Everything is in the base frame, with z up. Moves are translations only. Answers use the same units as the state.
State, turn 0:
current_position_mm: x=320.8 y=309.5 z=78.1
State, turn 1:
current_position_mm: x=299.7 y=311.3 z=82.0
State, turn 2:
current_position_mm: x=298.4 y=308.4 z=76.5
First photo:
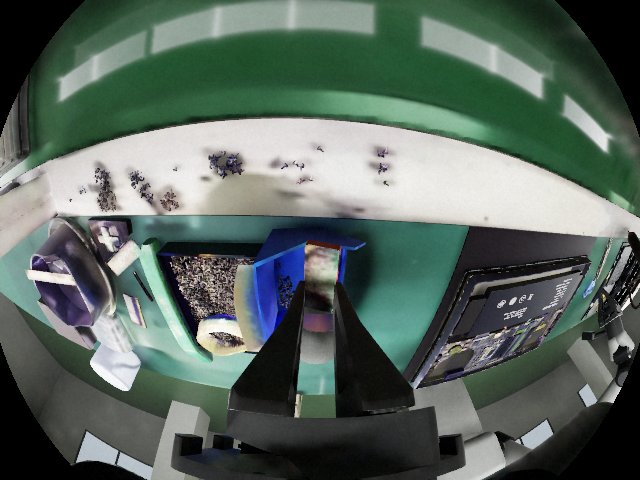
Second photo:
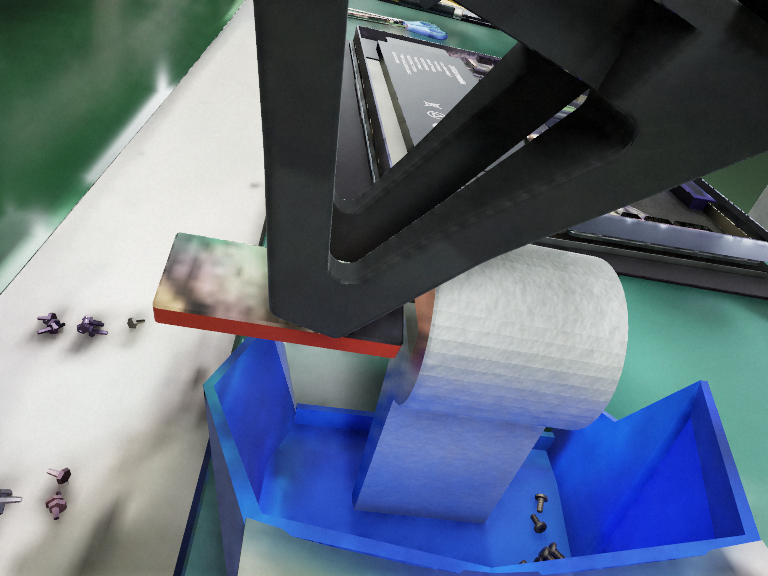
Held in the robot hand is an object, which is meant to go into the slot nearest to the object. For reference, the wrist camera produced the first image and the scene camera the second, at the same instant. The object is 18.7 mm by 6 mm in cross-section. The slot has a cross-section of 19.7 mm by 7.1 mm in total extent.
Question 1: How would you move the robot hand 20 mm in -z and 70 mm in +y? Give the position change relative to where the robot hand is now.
x=0.0 y=70.0 z=-20.0
